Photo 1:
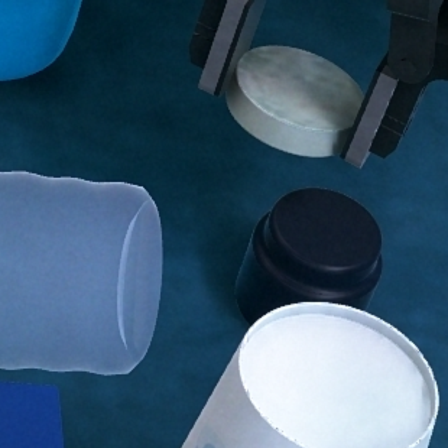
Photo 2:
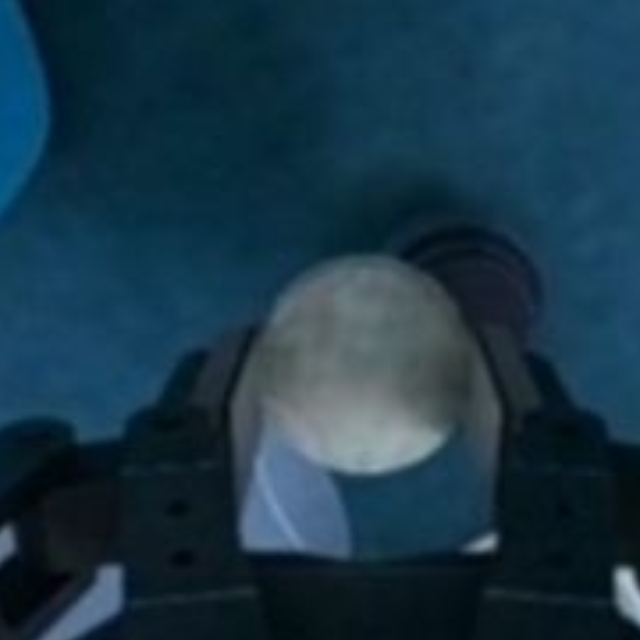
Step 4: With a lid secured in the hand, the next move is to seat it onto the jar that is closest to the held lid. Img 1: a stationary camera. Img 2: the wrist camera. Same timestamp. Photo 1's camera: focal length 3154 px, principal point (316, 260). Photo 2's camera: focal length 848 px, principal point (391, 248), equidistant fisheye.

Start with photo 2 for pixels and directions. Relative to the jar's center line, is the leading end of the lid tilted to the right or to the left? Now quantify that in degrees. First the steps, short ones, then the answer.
Leading end at (365, 357)
10 mm back along its center line: (365, 372)
If it were straight, that would be at (364, 380)
The difference has a component of 1.8 px to the right
At about 5.52 px/mm, that's 1.8 / 5.52 = 0.3 mm
Its rear end leans asin(0.3 / 10) = 2° that way, so its leading end points to the left
=> 2° left
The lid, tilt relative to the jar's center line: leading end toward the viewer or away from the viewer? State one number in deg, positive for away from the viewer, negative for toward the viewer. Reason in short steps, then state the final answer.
If it were straight, the lid would be seen about 24° from end-on
It's seen about 16° from end-on
Its rear end leans 24 - 16 = 8° toward the viewer, so its leading end points away from the viewer
=> 8
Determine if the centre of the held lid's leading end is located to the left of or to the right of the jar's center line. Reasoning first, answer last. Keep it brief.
Leading end at (365, 357), jar at (465, 324)
Gap along the axis ≈ 29.3 mm
Pushed straight on, it lands at (366, 303)
Its miss has a component of 95.7 px to the left
Scale that way ≈ 4.44 px/mm
Offset = 95.7 / 4.44 = 21.6 mm
=> Left
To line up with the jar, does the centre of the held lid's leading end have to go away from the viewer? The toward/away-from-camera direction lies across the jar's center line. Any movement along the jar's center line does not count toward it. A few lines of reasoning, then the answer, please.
Photo 2: leading end at (365, 357), jar at (465, 324)
Photo 1: leading end at (290, 114), jar at (327, 226)
Let g be the gap along the axis, d the offset away from photo 2's camera, and s the offset to the right in photo 2
s ≈ -21.6 mm
In photo 2 it looks 1.3 mm out along the axis: 0.39 g + 0.91 d + 0.13 s = 1.3
In photo 1 it looks 26.6 mm out along the axis: 0.73 g - 0.68 d + 0.01 s = 26.6
Solving: g = 29.3 mm, d = -8.0 mm
=> Yes
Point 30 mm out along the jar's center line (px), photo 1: (354, 155)
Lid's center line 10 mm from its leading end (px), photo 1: (301, 87)
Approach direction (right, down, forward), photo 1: [-0.26, 0.68, 0.69]
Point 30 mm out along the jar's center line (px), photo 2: (480, 381)
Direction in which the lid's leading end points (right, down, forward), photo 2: [-0.03, -0.15, 0.99]
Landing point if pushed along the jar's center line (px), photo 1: (265, 184)
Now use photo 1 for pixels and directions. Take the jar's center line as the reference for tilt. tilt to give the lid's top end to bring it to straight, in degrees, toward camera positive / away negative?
+8°
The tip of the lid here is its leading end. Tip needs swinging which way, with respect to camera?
Away from the camera.
